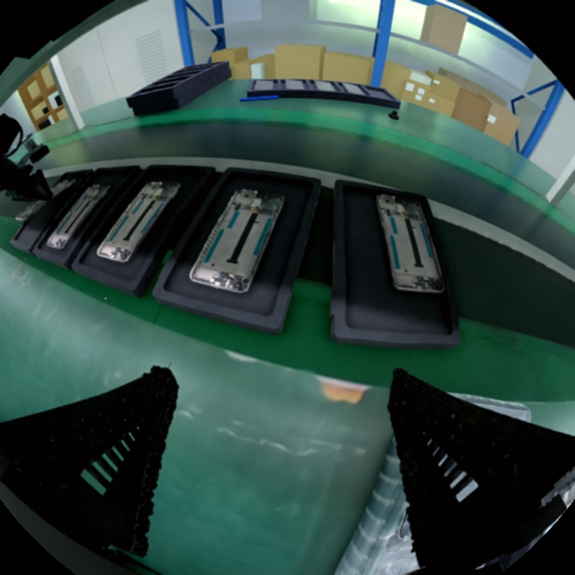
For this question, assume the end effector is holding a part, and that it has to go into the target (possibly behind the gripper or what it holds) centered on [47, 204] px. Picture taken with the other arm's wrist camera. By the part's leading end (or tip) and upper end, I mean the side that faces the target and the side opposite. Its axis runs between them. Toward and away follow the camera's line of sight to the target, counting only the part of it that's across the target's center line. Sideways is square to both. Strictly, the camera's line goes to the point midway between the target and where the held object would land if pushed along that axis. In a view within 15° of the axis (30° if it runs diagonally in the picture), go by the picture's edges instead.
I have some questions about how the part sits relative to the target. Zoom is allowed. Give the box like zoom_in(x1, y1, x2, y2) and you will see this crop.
zoom_in(0, 130, 160, 290)
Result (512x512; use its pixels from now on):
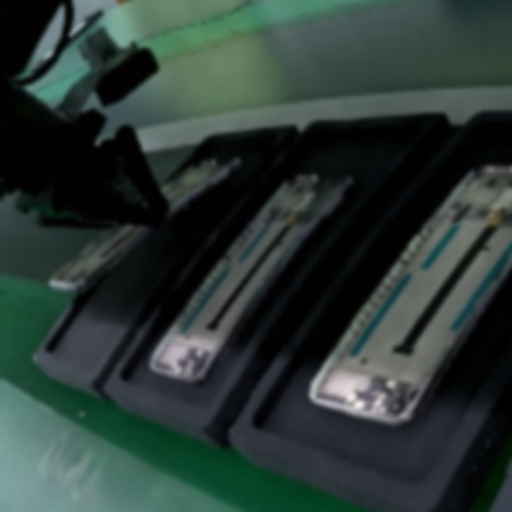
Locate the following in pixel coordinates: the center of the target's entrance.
(152, 239)
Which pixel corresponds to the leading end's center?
(145, 224)
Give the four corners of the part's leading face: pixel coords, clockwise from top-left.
(50, 290), (201, 169), (244, 164), (81, 294)
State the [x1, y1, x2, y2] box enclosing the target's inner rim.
[43, 133, 282, 370]
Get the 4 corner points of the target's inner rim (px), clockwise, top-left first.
(205, 142), (282, 133), (95, 370), (43, 350)
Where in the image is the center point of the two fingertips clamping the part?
(145, 219)
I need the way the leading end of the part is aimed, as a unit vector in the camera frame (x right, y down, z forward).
[-0.07, 0.67, 0.74]
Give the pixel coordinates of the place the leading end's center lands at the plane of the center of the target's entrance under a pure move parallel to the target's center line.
(160, 243)
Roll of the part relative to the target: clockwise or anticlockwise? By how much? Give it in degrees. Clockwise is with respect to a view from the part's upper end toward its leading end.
1° anticlockwise
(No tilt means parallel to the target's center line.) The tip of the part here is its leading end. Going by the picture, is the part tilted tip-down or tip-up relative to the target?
tip-down
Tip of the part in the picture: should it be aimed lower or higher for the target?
higher
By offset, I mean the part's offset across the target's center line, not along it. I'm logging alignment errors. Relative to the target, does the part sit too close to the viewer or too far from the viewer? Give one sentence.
It sits too close to the viewer.
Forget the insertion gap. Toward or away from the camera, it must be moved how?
Away from the camera
